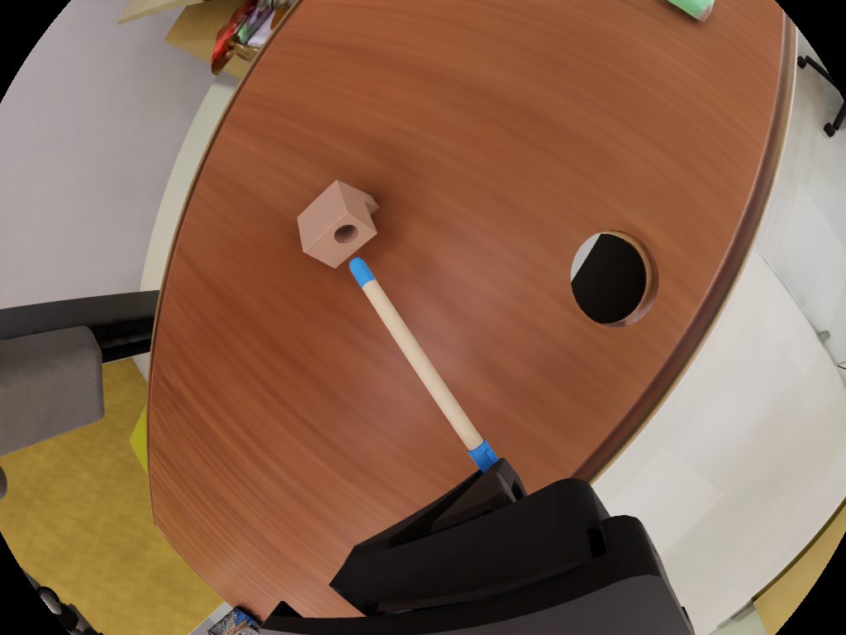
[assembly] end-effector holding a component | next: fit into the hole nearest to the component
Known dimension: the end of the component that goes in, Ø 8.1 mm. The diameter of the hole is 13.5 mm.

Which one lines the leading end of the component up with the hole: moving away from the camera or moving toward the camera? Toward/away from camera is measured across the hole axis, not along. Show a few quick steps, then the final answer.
Leading end at (354, 261), hole at (346, 234)
Gap along the axis ≈ 22.9 mm
Pushed straight in, it lands at (344, 230)
Its miss has a component of 3.8 px toward the camera
Scale that way ≈ 1.35 px/mm
Offset = 3.8 / 1.35 = 2.8 mm
=> Away
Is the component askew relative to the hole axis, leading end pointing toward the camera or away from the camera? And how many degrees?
15° toward
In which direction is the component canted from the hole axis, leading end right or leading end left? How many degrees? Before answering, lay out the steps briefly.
Leading end at (354, 261)
50 mm back along its center line: (410, 347)
If it were straight, that would be at (385, 350)
The difference has a component of 25.5 px right
At about 2.35 px/mm, that's 25.5 / 2.35 = 10.9 mm
Its tail end leans asin(10.9 / 50) = 13° that way, so its leading end points left
=> 13° left
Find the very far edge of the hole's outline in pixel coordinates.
(348, 242)
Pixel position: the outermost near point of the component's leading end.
(353, 258)
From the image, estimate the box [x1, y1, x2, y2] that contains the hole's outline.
[334, 224, 358, 243]
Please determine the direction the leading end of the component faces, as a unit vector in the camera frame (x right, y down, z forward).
[-0.55, -0.81, 0.18]
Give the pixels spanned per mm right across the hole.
1.9
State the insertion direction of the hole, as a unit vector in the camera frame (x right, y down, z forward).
[-0.36, -0.81, 0.47]
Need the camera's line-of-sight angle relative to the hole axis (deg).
44
